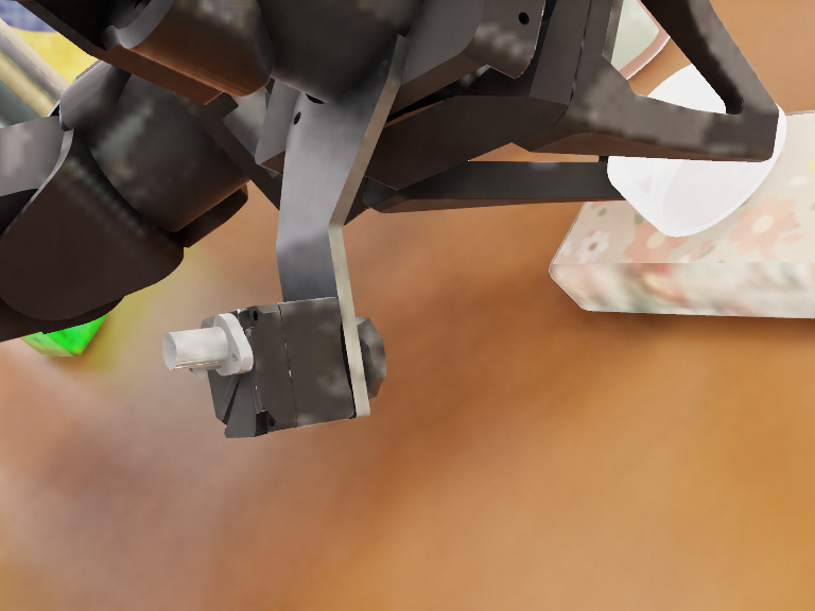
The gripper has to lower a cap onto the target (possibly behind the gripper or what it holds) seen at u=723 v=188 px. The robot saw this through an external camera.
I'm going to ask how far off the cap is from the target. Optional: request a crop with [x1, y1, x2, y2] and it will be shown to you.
[365, 0, 815, 450]
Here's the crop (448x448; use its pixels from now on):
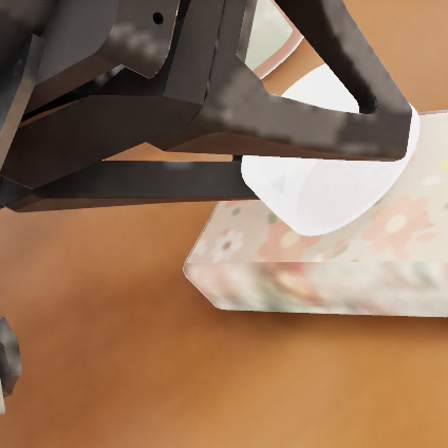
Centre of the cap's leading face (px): [352, 169]
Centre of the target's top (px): [357, 187]
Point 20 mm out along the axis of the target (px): [316, 138]
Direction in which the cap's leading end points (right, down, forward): [0.74, 0.57, 0.36]
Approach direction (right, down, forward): [0.64, 0.59, 0.49]
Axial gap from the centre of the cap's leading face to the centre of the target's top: 5 mm
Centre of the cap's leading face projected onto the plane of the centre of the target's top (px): [361, 180]
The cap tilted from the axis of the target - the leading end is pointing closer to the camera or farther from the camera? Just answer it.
Closer
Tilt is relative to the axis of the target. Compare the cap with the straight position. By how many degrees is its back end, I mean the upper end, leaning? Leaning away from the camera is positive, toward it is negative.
+6.5°
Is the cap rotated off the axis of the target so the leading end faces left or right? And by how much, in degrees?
Right, 6.6°
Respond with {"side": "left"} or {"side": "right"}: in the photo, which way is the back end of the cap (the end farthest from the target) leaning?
{"side": "left"}
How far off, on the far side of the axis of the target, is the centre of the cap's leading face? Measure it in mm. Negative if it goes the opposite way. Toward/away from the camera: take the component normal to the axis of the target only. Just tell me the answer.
1
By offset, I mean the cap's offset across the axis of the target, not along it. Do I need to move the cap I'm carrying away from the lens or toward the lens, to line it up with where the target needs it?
I need to move it toward the lens.
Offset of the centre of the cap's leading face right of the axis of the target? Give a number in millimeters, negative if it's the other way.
2
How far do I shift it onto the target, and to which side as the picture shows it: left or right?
2 mm to the left
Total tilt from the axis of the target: 9.3°
